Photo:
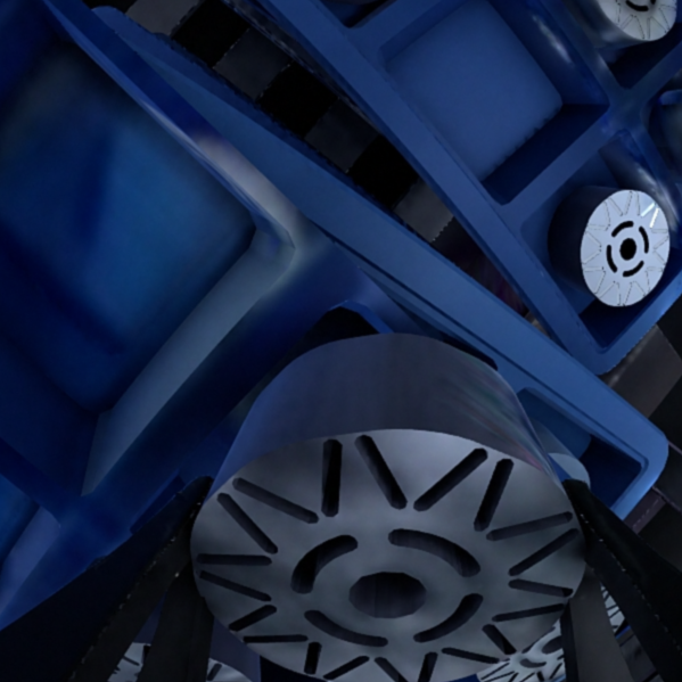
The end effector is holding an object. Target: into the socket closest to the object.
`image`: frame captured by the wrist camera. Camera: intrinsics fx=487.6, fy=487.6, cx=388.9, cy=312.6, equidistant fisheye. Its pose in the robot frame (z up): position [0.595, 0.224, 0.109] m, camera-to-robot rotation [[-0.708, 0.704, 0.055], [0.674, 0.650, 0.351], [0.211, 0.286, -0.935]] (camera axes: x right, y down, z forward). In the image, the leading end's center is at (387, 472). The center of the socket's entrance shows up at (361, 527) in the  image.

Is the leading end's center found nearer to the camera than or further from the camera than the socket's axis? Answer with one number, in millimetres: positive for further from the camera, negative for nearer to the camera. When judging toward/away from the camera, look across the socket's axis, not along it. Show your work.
Leading end at (387, 472), socket at (361, 527)
Gap along the axis ≈ 12.3 mm
Pushed straight in, it lands at (378, 446)
Its miss has a component of 73.4 px nearer to the camera
Scale that way ≈ 2.68 px/mm
Offset = 73.4 / 2.68 = 27.4 mm
=> -27.4

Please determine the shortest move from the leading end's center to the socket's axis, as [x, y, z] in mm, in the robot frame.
[24.2, 17.3, 0.0]

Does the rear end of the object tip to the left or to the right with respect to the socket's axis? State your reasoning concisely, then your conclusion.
Leading end at (387, 472)
30 mm back along its center line: (388, 557)
If it were straight, that would be at (418, 553)
The difference has a component of 30.4 px to the left
At about 4.96 px/mm, that's 30.4 / 4.96 = 6.1 mm
Its rear end leans asin(6.1 / 30) = 12° that way, so its leading end points to the right
=> Left

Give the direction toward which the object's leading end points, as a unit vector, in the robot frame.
[-0.16, 0.14, -0.98]

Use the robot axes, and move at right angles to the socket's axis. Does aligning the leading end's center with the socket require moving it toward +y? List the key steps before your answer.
Move to the right ≈ -11.5 mm, along [-0.85, 0.53, 0.00]
Move further from the camera ≈ 27.4 mm, along [0.53, 0.85, 0.00]
y: -11.5 × 0.53 + 27.4 × 0.85 = 17.2 mm
=> Yes

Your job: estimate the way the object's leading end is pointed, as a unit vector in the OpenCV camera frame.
[0.00, -0.30, 0.95]

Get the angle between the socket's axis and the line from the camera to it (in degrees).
43°
